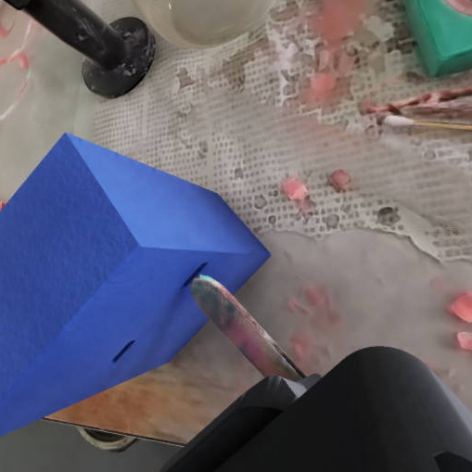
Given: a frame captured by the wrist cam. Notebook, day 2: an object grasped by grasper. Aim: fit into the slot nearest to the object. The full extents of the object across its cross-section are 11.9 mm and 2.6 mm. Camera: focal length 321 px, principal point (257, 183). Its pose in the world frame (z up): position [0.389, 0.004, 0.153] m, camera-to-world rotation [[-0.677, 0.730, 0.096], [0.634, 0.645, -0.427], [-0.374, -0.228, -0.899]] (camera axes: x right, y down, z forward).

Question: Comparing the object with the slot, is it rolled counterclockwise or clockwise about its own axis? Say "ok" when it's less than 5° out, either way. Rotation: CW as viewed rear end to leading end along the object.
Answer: counterclockwise

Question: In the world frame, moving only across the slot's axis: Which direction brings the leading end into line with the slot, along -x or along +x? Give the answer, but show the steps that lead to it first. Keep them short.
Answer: Move right ≈ 0.4 mm, along [-0.89, 0.00, -0.45]
Move farther from the camera ≈ 2.5 mm, along [0.45, 0.00, -0.89]
x: 0.4 × -0.89 + 2.5 × 0.45 = 0.8 mm
=> +x

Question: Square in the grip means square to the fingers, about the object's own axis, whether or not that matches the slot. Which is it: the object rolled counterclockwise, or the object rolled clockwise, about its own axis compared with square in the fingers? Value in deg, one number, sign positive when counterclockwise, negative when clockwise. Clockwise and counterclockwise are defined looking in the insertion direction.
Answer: 15

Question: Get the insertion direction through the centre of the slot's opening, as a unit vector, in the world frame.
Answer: [0.00, -1.00, 0.00]

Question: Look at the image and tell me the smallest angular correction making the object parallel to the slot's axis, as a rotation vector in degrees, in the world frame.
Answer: [22, 0, 3]

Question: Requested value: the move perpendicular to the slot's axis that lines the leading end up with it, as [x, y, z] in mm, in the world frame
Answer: [0.8, 0.0, -2.4]

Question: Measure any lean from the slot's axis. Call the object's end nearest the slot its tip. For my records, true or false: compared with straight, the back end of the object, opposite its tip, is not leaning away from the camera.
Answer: False

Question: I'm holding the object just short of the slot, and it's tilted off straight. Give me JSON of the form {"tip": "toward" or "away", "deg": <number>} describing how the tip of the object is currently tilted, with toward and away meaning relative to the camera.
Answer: {"tip": "toward", "deg": 21}

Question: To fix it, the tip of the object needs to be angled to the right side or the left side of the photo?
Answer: It needs to be angled to the right side.

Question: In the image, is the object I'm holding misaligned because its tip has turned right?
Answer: No

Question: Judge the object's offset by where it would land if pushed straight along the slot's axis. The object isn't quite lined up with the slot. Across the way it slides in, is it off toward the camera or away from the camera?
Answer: toward
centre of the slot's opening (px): (193, 275)
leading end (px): (193, 278)
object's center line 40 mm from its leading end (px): (277, 368)
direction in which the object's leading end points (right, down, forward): [-0.69, -0.72, 0.06]
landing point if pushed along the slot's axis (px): (191, 274)
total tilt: 22°
